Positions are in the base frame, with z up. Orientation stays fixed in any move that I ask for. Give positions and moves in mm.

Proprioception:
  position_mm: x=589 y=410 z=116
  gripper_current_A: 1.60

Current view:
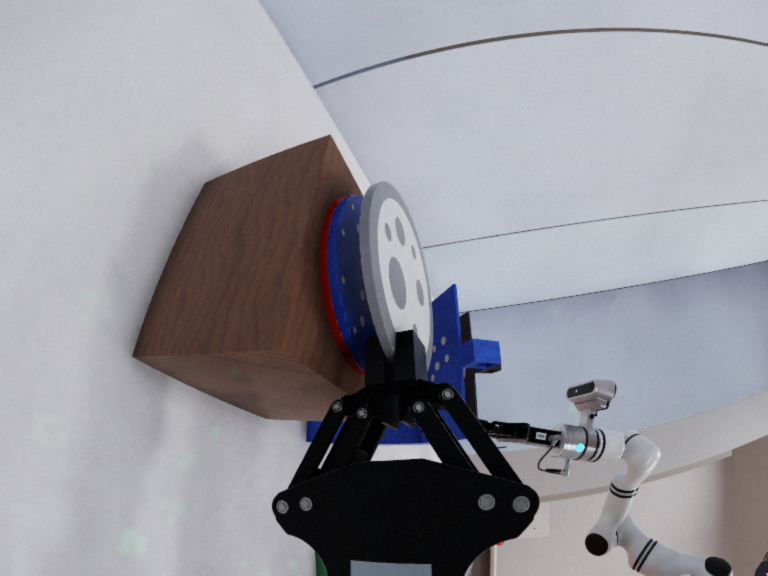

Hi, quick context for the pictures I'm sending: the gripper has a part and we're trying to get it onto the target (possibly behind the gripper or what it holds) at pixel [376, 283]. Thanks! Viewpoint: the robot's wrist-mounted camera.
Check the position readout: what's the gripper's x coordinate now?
589
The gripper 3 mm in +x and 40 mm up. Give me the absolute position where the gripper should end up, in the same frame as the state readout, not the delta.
x=592 y=410 z=156
